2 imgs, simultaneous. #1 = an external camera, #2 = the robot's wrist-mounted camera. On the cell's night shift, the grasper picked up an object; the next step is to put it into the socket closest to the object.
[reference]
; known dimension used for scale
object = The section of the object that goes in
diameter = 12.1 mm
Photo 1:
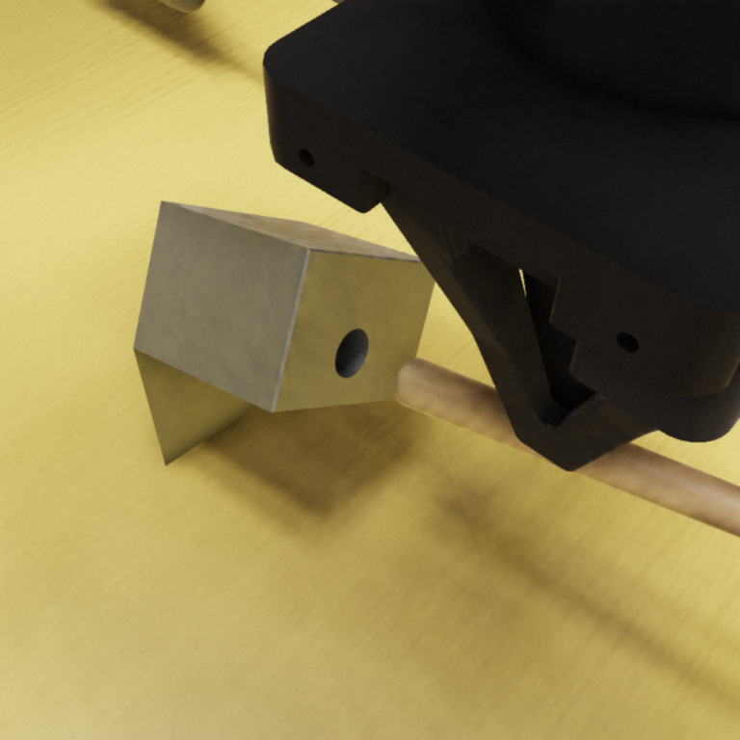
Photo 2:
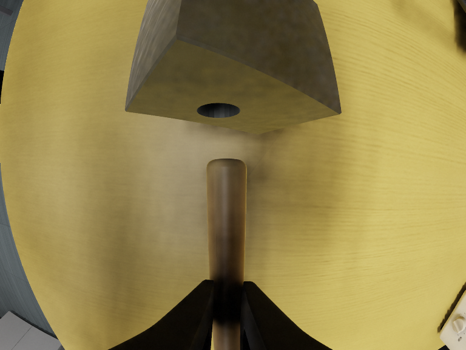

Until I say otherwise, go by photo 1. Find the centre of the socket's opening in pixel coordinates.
(352, 353)
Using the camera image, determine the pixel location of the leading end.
(405, 378)
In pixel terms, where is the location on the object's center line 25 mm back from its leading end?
(492, 414)
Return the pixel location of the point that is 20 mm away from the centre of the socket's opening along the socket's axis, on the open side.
(417, 379)
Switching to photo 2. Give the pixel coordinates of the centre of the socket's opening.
(218, 111)
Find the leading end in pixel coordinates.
(226, 160)
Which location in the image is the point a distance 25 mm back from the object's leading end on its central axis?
(226, 242)
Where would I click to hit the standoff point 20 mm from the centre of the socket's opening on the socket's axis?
(218, 179)
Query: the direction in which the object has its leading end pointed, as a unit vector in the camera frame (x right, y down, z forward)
[0.00, -1.00, 0.06]
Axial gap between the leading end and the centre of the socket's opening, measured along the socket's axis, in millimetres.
14.1 mm
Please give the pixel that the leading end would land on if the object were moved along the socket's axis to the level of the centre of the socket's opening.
(226, 115)
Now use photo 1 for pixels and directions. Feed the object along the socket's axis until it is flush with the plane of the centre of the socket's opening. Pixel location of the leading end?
(360, 361)
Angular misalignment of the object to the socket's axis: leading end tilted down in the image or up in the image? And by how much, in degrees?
0 degrees
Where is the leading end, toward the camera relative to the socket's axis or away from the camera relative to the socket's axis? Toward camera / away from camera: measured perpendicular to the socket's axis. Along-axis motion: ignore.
Away
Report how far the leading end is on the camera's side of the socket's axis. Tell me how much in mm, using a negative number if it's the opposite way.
-4.8
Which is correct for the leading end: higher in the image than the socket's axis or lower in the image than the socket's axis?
Lower
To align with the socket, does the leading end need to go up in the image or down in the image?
Up
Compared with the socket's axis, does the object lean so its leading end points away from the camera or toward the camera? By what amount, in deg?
1 degree away
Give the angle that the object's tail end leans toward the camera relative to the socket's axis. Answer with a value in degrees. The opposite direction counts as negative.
1
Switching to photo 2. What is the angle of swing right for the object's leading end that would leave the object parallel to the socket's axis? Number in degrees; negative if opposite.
-1
